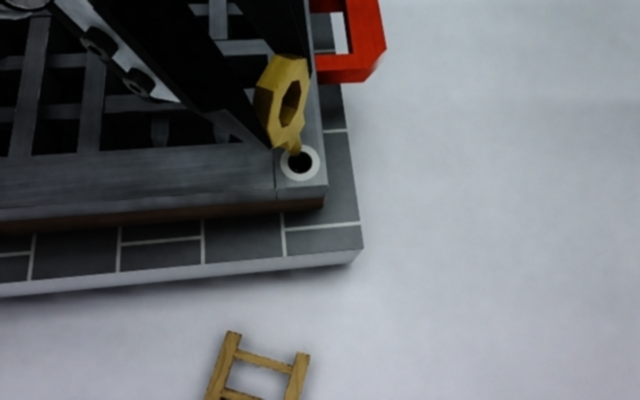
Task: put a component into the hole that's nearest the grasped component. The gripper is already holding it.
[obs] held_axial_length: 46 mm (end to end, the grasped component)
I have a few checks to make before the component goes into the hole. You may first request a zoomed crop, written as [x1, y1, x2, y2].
[250, 100, 350, 200]
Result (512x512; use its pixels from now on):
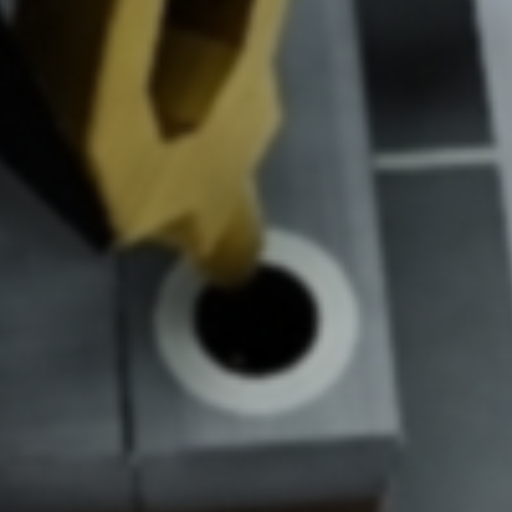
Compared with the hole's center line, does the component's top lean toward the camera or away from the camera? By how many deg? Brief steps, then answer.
Lower end at (230,268)
30 mm back along its center line: (168,30)
If it were straight, that would be at (228,50)
The difference has a component of 20.4 px away from the camera
At about 14.64 px/mm, that's 20.4 / 14.64 = 1.4 mm
Its top leans asin(1.4 / 30) = 3° that way, so its lower end points toward the camera
Answer: 3° away
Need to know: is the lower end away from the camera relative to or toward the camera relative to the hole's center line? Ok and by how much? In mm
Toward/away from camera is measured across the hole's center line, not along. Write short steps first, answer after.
Lower end at (230,268), hole at (256,319)
Gap along the axis ≈ 1.6 mm
Pushed straight in, it lands at (230,277)
Its miss has a component of 42.0 px away from the camera
Scale that way ≈ 12.31 px/mm
Offset = 42.0 / 12.31 = 3.4 mm
Answer: 3.4 mm away
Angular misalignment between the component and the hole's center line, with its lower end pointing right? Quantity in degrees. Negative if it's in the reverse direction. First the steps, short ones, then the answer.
Lower end at (230,268)
30 mm back along its center line: (168,30)
If it were straight, that would be at (228,50)
The difference has a component of 60.8 px left
At about 16.81 px/mm, that's 60.8 / 16.81 = 3.6 mm
Its top leans asin(3.6 / 30) = 7° that way, so its lower end points right
Answer: 7
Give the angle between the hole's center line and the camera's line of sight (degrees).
24
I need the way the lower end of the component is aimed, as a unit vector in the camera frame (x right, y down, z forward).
[0.06, 0.36, 0.93]
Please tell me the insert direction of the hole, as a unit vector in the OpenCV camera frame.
[-0.06, 0.32, 0.95]
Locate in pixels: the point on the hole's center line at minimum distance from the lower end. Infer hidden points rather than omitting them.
(256,310)
